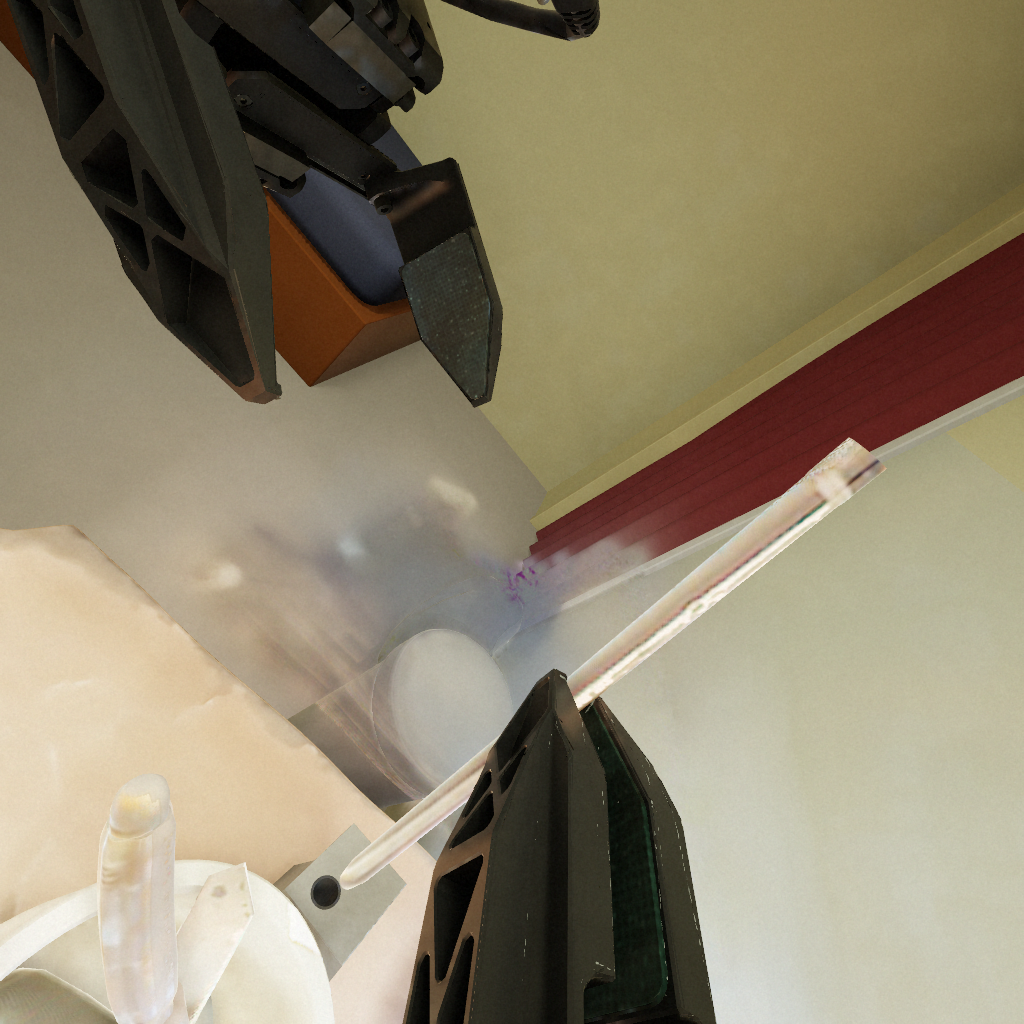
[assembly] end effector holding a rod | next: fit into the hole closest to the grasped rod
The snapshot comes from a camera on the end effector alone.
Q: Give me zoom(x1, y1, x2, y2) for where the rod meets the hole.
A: zoom(170, 734, 460, 1024)
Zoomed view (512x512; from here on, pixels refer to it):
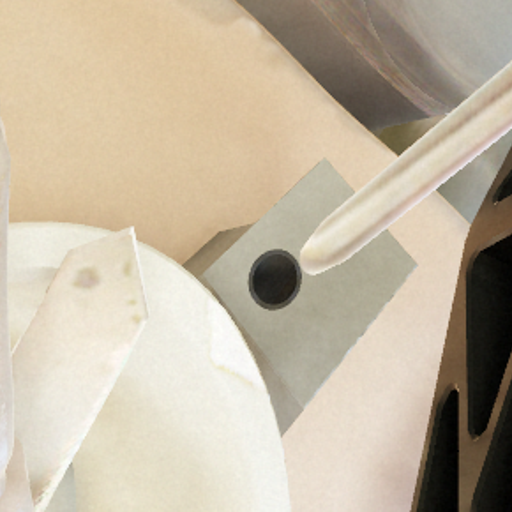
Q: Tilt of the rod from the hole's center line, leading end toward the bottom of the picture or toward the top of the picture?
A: Up
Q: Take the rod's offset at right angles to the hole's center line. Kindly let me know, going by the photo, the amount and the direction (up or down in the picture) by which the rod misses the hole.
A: Down, 12.0 mm
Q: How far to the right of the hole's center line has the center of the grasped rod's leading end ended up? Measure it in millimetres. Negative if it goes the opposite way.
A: -1.3
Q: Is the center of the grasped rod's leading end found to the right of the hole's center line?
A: No
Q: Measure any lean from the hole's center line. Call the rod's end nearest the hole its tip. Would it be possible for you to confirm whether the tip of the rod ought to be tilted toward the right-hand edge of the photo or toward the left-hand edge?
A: It ought to be tilted toward the right-hand edge.
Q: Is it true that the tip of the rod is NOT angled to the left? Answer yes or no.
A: no
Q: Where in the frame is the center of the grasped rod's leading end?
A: (313, 257)
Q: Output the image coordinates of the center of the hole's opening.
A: (275, 278)
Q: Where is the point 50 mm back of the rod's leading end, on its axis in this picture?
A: (479, 120)
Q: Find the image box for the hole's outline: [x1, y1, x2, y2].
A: [252, 254, 297, 304]
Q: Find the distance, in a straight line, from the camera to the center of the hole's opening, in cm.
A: 22.4 cm
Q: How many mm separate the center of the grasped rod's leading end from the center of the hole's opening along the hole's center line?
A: 31.9 mm
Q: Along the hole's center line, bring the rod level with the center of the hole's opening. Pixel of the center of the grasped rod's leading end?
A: (246, 350)
